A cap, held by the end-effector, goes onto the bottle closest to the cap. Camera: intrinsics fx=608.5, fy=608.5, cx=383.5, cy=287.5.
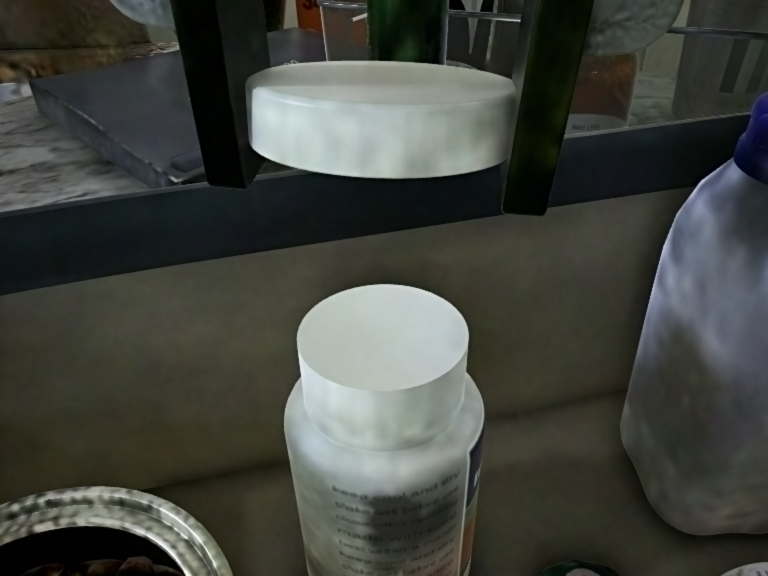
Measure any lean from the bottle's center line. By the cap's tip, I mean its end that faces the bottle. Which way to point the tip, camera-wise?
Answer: Away from the camera.

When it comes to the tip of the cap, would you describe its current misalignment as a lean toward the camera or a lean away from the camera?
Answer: Toward

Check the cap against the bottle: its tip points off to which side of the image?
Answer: Left

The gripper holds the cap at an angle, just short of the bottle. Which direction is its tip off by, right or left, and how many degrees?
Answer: Left, 3 degrees

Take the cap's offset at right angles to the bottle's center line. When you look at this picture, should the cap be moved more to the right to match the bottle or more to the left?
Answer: left

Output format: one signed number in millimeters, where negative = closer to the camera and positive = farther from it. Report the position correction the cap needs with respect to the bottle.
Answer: 9.0

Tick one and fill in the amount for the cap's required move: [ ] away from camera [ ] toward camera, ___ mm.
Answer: Away from camera, 9.0 mm
